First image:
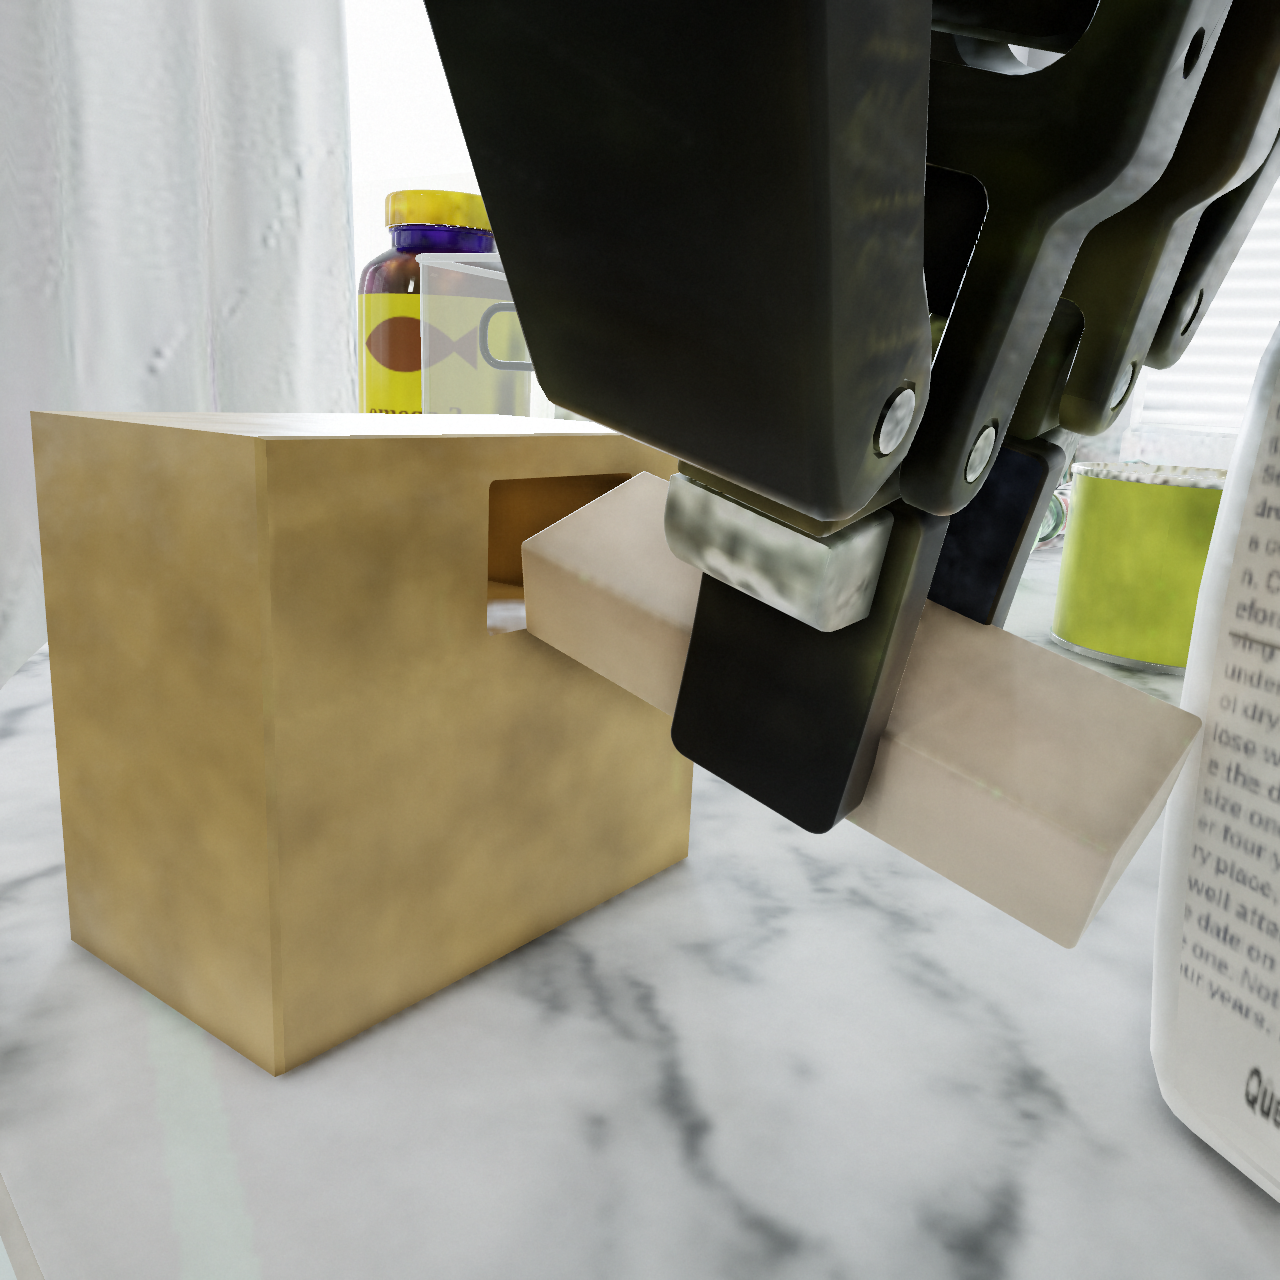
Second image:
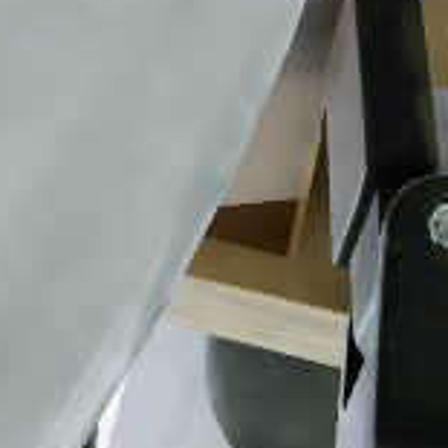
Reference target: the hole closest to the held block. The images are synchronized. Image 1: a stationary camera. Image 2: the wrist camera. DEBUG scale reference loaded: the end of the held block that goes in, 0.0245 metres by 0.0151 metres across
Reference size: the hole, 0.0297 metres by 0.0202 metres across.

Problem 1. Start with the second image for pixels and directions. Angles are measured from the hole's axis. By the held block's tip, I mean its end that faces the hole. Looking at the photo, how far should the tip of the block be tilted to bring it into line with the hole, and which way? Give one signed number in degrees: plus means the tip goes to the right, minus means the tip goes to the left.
2°

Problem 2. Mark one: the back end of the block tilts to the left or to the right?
right

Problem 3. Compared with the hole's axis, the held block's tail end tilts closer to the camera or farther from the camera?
Farther

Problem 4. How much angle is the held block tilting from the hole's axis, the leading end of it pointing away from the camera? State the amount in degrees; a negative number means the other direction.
-15

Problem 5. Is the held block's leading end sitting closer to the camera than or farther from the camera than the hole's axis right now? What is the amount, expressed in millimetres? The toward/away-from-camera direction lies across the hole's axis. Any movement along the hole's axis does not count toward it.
Closer, 0.6 mm

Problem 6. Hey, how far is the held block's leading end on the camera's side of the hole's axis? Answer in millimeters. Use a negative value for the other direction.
0.6

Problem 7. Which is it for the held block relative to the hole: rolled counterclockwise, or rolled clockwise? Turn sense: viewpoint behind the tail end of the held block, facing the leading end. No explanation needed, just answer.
Counterclockwise

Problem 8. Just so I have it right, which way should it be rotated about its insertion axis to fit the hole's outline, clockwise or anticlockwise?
Clockwise

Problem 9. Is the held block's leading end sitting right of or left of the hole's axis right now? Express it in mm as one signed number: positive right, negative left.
-0.2

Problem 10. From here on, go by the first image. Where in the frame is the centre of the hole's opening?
[564, 549]

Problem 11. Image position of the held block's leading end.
[584, 548]

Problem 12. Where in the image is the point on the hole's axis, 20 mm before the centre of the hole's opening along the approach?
[682, 569]

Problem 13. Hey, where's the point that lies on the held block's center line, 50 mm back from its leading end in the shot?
[907, 713]

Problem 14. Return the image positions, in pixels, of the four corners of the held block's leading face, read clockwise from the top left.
[517, 541], [643, 467], [642, 554], [523, 632]

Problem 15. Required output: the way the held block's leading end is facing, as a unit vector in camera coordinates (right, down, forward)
[-0.76, -0.42, 0.50]

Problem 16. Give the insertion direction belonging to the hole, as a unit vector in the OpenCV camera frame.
[-0.79, -0.17, 0.58]

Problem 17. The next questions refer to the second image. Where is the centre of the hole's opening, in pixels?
[210, 165]

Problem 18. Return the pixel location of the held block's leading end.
[209, 162]

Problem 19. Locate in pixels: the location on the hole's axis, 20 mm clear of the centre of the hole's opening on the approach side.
[213, 122]

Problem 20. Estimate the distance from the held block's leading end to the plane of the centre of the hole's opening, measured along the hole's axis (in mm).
3.6 mm

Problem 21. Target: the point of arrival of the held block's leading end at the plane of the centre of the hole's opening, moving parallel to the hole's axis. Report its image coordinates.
[209, 169]

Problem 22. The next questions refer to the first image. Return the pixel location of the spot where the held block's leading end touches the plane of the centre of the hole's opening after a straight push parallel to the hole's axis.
[564, 545]

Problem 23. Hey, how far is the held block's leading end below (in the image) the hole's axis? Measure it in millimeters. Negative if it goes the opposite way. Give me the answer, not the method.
-0.6
